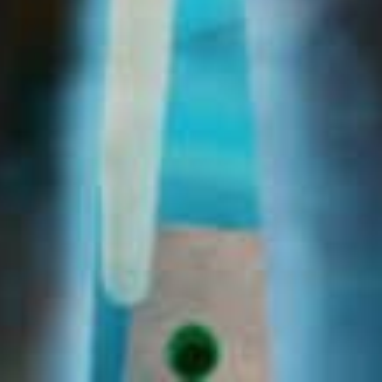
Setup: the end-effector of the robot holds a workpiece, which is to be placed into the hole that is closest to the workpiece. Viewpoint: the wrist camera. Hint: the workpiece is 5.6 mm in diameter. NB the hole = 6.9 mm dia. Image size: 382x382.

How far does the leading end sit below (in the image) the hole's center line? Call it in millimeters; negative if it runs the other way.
-3.9
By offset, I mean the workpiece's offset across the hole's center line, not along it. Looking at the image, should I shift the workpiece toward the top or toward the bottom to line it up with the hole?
Shift it toward the bottom of the image.
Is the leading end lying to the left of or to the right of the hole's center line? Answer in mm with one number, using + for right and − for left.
-7.5
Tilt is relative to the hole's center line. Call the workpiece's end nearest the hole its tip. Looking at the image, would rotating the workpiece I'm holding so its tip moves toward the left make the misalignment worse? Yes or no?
Yes
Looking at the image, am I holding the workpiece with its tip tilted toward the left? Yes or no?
Yes
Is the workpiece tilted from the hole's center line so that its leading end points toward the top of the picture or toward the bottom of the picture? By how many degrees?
down, 1 degree
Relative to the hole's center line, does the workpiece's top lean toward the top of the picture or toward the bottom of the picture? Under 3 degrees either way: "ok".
ok
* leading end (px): [126, 284]
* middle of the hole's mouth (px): [192, 351]
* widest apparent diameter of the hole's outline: 53 px
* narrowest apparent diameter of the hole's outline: 49 px
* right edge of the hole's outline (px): [217, 351]
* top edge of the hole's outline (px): [192, 325]
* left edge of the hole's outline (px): [168, 351]
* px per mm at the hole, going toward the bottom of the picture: 7.6
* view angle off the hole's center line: 8 degrees
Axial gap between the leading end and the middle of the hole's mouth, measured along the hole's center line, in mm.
Can't tell exactly when looking along the axis: roughly 14 to 40 mm. A look from the side would settle it.
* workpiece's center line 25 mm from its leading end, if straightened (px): [111, 242]
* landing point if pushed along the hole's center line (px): [140, 322]
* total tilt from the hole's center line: 4 degrees
